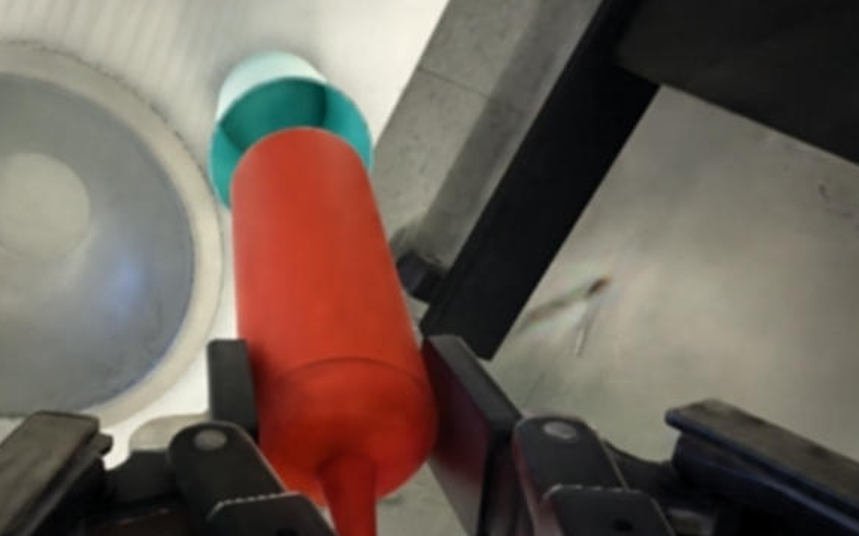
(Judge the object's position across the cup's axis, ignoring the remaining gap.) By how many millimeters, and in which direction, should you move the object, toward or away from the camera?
6 mm away from the camera
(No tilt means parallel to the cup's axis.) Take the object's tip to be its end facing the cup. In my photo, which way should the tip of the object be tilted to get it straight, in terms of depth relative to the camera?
Away from the camera
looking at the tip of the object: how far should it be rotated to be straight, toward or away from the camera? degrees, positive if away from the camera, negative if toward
+12°
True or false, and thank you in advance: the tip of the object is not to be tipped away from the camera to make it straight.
False
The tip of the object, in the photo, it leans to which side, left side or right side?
right
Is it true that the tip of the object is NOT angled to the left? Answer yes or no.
yes
